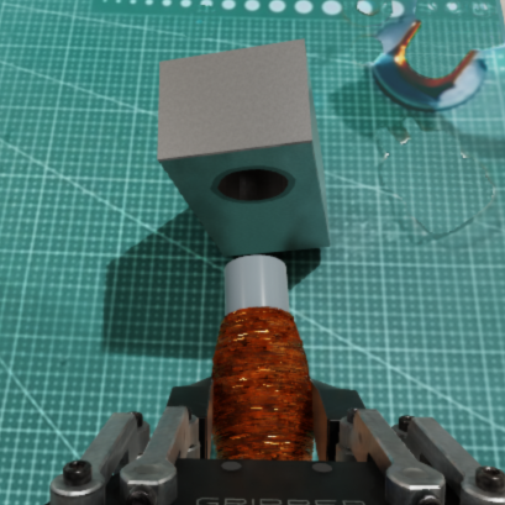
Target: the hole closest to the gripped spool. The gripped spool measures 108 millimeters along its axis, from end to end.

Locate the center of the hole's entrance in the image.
(253, 185)
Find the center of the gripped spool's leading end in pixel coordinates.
(255, 269)
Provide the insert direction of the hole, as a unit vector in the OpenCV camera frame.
[-0.02, -0.94, 0.35]
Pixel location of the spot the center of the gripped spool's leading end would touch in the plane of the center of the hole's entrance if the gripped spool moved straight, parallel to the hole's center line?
(252, 185)
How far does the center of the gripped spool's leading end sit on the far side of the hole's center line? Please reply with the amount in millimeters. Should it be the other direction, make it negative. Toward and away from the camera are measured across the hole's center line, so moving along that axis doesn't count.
-0.1
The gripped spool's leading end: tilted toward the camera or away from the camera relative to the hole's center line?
away
